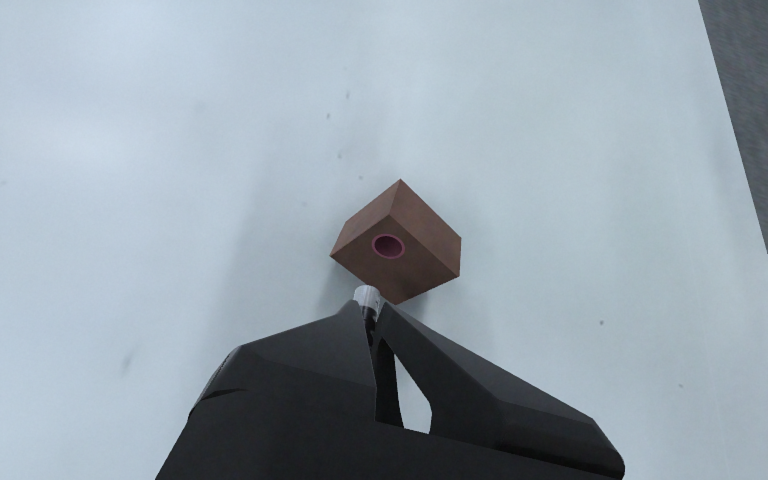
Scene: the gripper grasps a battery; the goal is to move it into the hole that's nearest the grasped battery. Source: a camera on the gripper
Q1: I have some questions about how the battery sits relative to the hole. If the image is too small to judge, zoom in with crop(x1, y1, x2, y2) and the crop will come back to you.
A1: crop(310, 210, 450, 350)
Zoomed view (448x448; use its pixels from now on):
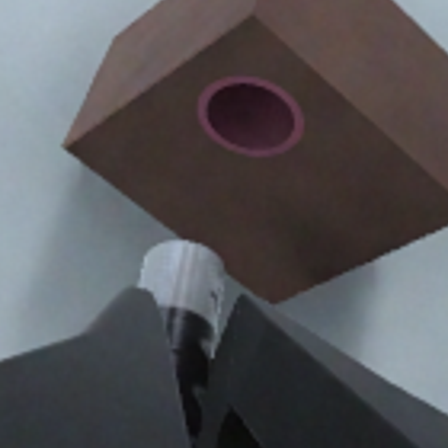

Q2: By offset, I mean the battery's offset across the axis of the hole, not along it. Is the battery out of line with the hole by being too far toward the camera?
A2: No

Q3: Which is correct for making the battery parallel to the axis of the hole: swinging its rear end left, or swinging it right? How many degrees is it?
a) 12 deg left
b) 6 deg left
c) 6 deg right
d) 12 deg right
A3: b
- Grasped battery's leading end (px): (186, 259)
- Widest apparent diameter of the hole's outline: 90 px
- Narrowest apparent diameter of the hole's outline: 64 px
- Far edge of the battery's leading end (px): (179, 282)
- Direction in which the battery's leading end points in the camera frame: [0.11, -0.69, 0.72]
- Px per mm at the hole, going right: 7.3
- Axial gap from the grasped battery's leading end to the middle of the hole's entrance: 21.5 mm
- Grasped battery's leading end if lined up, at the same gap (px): (215, 236)
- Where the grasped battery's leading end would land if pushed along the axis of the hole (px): (223, 142)
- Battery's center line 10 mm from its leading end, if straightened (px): (165, 324)
